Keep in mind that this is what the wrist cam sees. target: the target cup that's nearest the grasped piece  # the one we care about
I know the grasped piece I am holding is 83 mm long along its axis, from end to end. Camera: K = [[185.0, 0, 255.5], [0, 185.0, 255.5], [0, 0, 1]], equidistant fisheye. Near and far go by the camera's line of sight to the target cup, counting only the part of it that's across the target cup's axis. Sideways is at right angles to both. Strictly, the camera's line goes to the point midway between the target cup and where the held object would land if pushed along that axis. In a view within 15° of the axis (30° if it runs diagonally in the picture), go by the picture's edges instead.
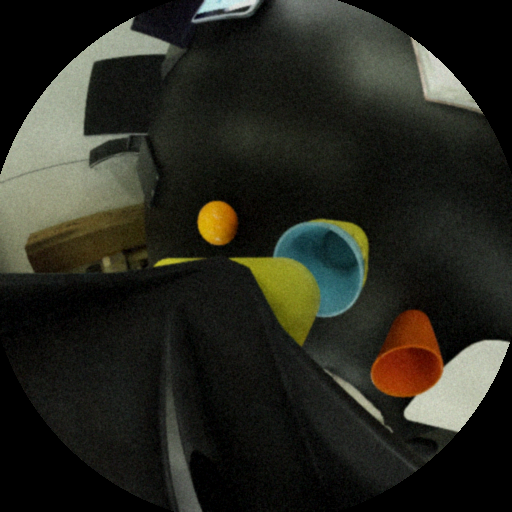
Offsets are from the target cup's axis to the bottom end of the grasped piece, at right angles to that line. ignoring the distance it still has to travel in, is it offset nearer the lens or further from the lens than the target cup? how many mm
further from the lens, 16 mm
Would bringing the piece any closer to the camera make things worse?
No
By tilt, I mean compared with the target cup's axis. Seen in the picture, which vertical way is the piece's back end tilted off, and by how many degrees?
Up, 2°
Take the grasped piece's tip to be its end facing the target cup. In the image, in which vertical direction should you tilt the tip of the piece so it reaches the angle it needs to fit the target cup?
Up
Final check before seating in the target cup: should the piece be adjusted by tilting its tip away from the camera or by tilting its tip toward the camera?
It should be adjusted by tilting its tip 9° toward the camera.
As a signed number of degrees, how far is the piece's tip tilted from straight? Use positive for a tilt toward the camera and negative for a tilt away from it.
-9°
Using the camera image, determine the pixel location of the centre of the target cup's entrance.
(313, 273)
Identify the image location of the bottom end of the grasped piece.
(285, 294)
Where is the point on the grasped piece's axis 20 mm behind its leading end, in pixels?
(270, 304)
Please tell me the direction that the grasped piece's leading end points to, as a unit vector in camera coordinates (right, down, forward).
[0.60, -0.14, 0.79]
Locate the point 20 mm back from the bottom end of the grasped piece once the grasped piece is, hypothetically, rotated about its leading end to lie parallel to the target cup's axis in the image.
(267, 307)
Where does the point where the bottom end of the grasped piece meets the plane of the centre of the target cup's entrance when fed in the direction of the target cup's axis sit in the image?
(300, 282)
